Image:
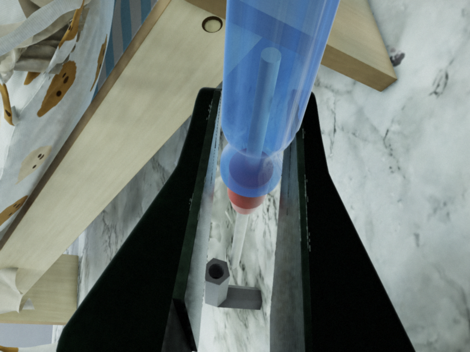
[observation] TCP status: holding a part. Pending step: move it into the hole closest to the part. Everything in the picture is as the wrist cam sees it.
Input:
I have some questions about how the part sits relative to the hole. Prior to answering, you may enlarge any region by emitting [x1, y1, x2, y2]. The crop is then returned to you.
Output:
[170, 210, 270, 310]
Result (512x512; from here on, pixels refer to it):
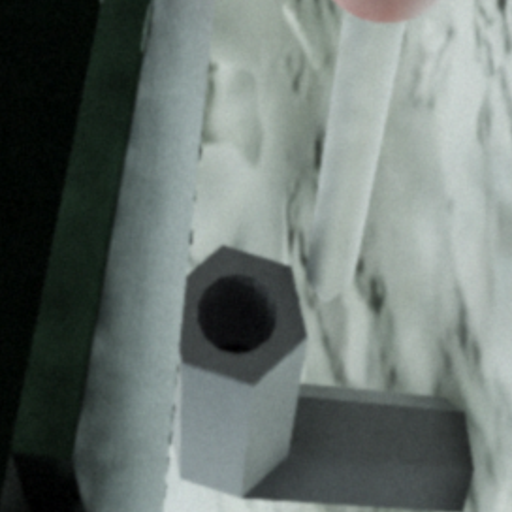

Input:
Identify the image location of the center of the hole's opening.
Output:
(237, 313)

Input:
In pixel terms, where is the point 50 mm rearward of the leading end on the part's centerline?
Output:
(356, 119)

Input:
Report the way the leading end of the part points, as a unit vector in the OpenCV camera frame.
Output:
[-0.05, 0.46, 0.89]

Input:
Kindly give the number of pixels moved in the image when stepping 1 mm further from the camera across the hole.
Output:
9.6

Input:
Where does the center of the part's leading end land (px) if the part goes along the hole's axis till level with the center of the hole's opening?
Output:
(324, 301)

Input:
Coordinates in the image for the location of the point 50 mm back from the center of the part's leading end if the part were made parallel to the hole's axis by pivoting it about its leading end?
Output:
(358, 117)

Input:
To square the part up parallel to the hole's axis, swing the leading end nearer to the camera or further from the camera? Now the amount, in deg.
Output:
0 degrees

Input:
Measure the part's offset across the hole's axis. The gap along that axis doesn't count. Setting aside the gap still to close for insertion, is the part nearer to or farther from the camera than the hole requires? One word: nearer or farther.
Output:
farther

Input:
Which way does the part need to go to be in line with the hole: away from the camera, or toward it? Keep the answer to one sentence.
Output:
It needs to go toward the camera.

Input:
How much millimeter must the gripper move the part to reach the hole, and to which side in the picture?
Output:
9 mm to the left
